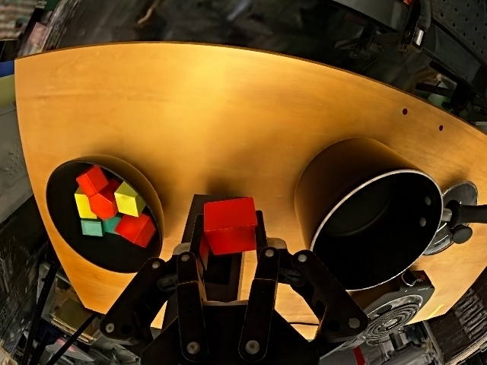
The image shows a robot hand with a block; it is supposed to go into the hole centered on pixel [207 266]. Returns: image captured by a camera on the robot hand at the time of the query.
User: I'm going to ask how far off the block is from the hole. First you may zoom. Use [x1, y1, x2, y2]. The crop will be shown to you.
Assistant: [160, 160, 310, 310]
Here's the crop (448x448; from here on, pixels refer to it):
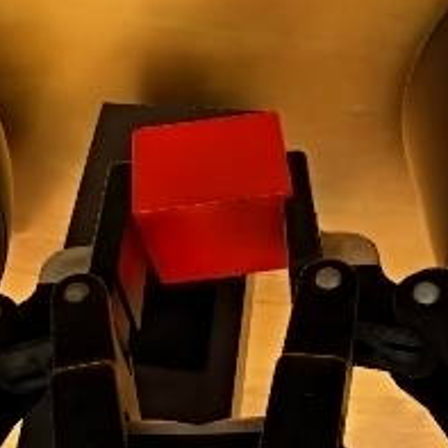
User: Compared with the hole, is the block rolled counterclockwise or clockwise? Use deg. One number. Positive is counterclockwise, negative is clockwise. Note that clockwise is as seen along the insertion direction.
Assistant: 12
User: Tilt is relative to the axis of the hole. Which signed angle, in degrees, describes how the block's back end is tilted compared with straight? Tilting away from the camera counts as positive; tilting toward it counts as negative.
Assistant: +5°
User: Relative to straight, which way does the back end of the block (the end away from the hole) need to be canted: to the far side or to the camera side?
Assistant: Camera side
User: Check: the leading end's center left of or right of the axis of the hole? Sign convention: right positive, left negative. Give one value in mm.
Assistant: 29.3
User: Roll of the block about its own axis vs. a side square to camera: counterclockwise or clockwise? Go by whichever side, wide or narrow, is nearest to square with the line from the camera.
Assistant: clockwise
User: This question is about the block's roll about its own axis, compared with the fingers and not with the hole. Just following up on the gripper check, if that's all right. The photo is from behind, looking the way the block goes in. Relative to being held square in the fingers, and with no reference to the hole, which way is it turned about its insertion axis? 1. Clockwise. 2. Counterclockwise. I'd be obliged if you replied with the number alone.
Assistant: 2
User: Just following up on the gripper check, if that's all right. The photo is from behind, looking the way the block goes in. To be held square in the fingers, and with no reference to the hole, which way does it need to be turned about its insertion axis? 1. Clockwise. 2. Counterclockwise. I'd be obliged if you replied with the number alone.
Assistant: 1
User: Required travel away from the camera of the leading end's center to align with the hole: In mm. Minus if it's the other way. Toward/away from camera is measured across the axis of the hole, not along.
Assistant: -2.6
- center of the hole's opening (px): (143, 317)
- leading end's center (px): (225, 237)
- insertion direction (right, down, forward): [0.04, 0.65, 0.76]
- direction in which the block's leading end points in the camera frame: [0.09, 0.71, 0.70]
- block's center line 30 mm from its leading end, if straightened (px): (216, 180)
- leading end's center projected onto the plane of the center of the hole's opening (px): (232, 282)
